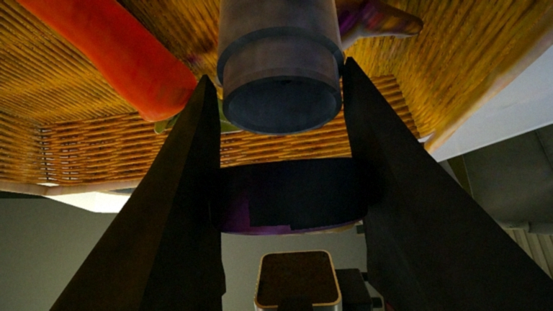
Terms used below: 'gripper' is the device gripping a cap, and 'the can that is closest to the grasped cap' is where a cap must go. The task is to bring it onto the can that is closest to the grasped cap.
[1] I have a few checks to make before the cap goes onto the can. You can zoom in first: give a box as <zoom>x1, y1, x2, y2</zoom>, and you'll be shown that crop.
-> <zoom>150, 10, 390, 250</zoom>
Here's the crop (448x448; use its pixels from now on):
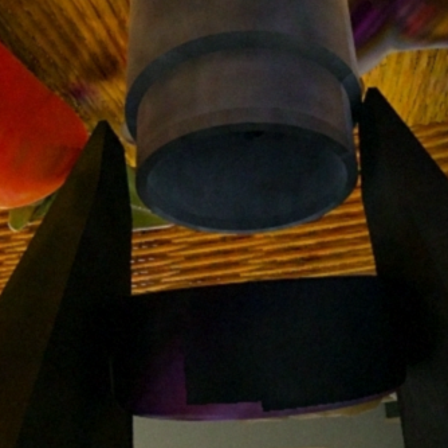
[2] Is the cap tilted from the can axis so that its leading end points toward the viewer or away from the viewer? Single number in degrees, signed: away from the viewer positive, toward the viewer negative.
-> -13
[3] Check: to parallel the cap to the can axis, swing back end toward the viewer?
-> yes
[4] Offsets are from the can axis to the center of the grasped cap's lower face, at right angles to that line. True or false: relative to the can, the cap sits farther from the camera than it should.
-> True
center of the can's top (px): (246, 190)
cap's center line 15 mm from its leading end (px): (257, 378)
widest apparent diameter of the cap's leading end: 290 px
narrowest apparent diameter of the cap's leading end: 18 px
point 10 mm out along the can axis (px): (249, 241)
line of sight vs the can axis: 62°
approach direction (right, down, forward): [-0.04, -0.95, 0.32]
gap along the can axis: 18 mm
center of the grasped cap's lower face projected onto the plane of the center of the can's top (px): (245, 199)
